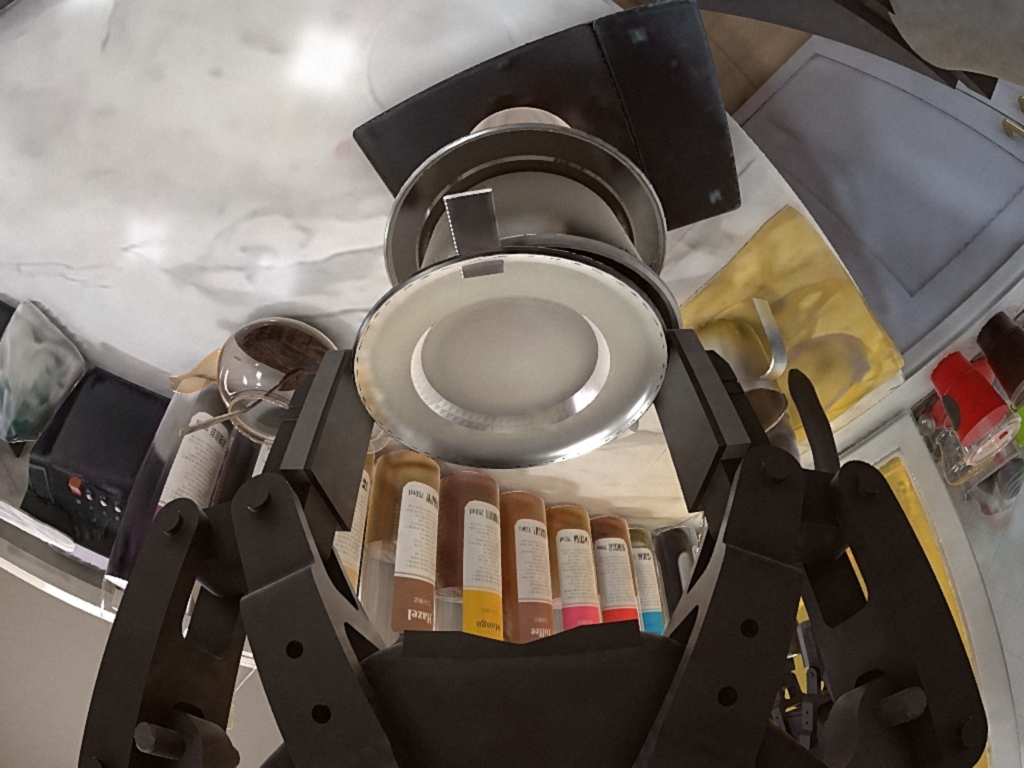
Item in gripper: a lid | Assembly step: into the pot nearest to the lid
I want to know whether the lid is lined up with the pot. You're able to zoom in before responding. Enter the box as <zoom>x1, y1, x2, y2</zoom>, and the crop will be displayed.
<zoom>180, 0, 770, 590</zoom>
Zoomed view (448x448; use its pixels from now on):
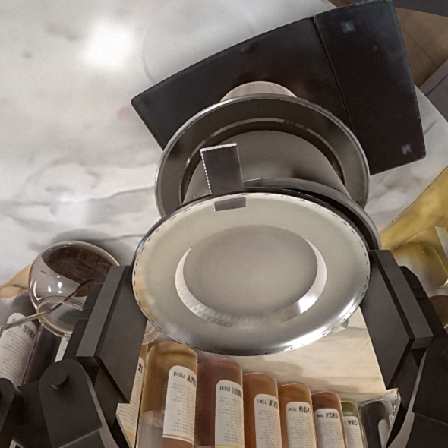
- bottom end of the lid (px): (250, 271)
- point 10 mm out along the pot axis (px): (275, 303)
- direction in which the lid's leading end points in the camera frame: [-0.04, -0.76, 0.65]
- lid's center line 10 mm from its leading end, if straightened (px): (251, 295)

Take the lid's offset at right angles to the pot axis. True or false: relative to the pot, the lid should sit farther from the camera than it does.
True

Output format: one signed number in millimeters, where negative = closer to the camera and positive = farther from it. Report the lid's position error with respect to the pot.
-5.9
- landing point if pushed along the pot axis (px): (250, 269)
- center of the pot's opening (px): (272, 280)
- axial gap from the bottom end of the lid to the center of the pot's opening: 1.0 mm
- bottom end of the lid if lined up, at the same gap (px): (273, 282)
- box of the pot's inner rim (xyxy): [166, 189, 375, 338]
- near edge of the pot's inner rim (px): (268, 188)
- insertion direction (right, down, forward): [-0.04, -0.75, 0.66]

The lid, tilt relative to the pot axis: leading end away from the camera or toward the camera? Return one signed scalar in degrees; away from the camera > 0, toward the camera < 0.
-1
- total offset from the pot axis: 9.2 mm
